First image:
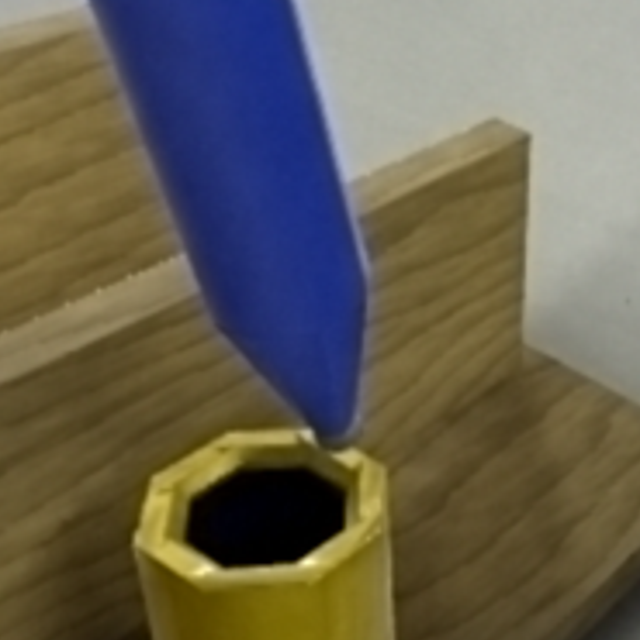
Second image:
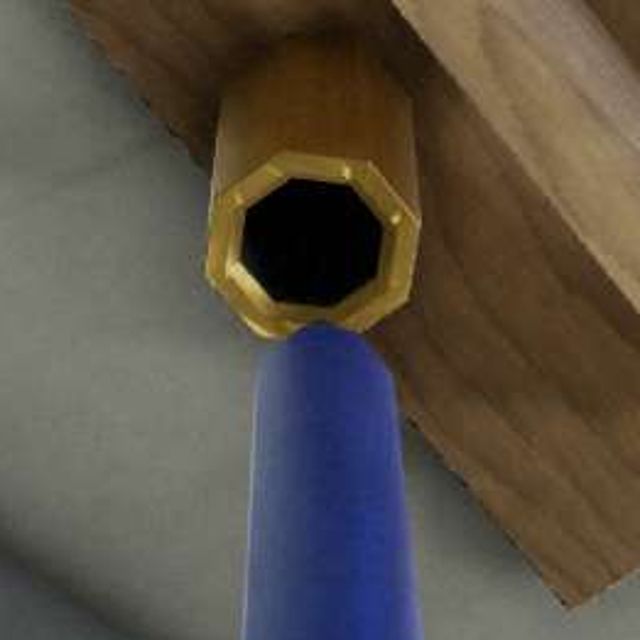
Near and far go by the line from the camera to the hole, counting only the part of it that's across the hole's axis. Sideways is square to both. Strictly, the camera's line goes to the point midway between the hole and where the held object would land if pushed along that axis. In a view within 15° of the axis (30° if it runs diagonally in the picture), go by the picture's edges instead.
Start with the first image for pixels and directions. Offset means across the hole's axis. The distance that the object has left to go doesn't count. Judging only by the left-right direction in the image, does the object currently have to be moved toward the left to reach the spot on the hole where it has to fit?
Yes
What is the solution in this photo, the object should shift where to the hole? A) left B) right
A
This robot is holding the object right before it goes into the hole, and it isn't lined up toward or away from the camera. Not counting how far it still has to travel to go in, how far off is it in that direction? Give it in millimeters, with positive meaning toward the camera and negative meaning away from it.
-1 mm
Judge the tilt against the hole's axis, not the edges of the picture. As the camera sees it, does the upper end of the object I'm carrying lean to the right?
No
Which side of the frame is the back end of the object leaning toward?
Left
